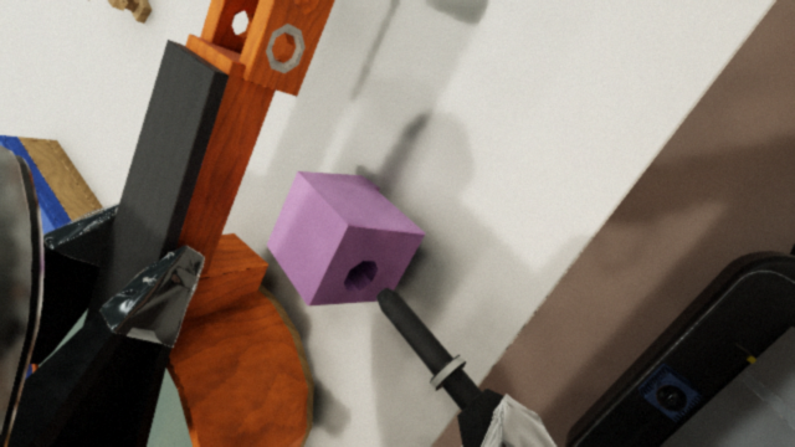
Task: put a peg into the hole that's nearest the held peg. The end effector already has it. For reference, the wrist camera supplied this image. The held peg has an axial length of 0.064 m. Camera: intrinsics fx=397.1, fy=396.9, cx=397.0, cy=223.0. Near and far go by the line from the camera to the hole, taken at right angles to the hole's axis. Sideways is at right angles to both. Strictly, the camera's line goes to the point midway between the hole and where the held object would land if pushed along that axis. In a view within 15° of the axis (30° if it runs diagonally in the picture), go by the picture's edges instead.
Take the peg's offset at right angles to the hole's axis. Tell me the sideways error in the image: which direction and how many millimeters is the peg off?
Right, 1.6 mm
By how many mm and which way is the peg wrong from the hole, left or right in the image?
1.6 mm right
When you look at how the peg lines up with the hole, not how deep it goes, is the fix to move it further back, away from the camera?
Yes
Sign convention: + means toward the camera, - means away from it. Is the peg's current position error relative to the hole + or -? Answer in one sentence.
The error is +.
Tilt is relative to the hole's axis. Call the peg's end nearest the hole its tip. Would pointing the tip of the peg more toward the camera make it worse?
Yes
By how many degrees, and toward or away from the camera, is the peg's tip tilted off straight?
13 degrees, toward the camera.
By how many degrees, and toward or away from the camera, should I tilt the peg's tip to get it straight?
13 degrees, away from the camera.
